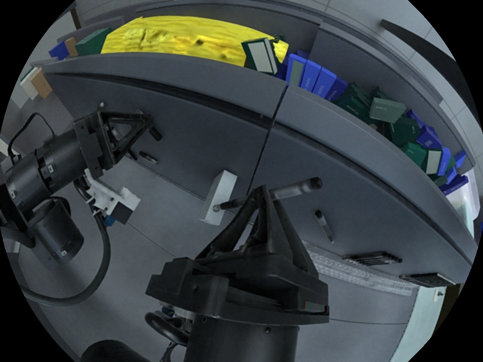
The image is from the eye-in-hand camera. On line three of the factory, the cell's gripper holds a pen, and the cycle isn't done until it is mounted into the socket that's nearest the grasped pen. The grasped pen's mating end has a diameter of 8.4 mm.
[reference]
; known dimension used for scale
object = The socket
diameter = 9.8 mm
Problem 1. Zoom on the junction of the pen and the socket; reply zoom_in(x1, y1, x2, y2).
zoom_in(170, 170, 270, 270)
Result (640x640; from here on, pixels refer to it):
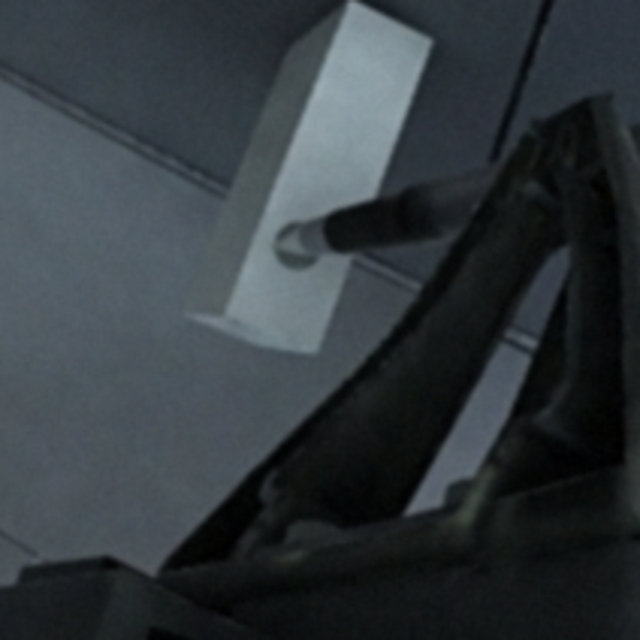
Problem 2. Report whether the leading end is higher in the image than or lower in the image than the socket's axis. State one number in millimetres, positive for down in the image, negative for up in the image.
0.8
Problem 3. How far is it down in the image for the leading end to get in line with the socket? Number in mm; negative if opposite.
-0.8
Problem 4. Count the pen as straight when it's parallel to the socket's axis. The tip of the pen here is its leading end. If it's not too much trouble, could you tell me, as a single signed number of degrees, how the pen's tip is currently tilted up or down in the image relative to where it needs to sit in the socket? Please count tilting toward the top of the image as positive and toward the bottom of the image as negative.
-4°
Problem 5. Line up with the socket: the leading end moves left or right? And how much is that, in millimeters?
right, 6.9 mm
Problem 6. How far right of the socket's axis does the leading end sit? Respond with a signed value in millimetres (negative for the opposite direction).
-6.9
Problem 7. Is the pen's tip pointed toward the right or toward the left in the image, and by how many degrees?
Toward the left, 16°
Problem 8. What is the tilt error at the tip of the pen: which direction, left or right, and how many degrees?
Left, 16°
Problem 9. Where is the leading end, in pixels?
(272, 247)
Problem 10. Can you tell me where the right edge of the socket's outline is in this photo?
(321, 247)
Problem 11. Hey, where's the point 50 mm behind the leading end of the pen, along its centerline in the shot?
(437, 210)
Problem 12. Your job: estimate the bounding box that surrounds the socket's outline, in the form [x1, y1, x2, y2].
[274, 221, 321, 270]
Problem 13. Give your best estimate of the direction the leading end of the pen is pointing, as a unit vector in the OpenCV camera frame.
[-0.65, 0.24, 0.72]
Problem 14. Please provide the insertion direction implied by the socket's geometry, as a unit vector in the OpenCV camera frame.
[-0.41, 0.20, 0.89]
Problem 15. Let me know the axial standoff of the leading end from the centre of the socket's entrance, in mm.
6.8 mm
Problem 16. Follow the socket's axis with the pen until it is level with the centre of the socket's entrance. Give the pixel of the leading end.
(264, 248)
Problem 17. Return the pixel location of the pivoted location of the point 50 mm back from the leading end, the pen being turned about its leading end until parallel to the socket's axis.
(355, 230)
